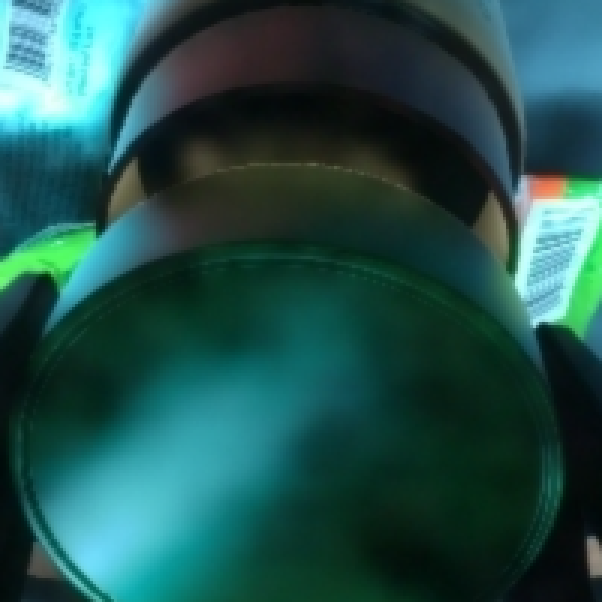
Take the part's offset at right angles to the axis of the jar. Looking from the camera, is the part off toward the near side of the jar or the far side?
Far side
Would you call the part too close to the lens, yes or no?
No
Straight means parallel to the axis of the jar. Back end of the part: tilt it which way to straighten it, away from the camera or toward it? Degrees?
Away from the camera, 18°
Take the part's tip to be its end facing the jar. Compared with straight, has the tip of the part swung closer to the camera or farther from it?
farther
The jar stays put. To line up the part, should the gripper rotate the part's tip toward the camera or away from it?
Rotate the tip 18° toward the camera.
